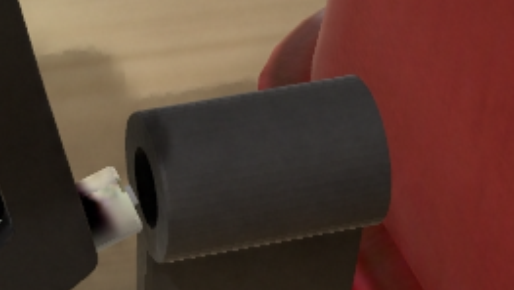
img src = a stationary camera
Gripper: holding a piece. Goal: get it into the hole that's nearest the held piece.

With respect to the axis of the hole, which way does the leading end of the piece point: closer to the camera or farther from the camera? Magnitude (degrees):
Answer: 11 deg closer
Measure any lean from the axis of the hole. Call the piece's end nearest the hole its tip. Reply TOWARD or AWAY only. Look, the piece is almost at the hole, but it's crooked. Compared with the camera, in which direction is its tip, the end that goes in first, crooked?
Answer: TOWARD
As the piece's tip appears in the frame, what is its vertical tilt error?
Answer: Tip tilted up
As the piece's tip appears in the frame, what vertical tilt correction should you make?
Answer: Tip tilted down
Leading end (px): [134, 193]
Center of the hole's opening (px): [145, 187]
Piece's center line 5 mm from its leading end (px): [102, 209]
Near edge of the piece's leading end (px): [136, 195]
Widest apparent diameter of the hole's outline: 83 px
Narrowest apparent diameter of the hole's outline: 19 px
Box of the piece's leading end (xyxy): [118, 161, 150, 226]
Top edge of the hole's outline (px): [138, 146]
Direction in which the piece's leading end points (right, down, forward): [0.90, -0.44, 0.01]
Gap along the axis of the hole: 2 mm
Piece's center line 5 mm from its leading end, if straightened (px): [100, 199]
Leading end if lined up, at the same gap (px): [129, 190]
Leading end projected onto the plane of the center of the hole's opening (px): [150, 191]
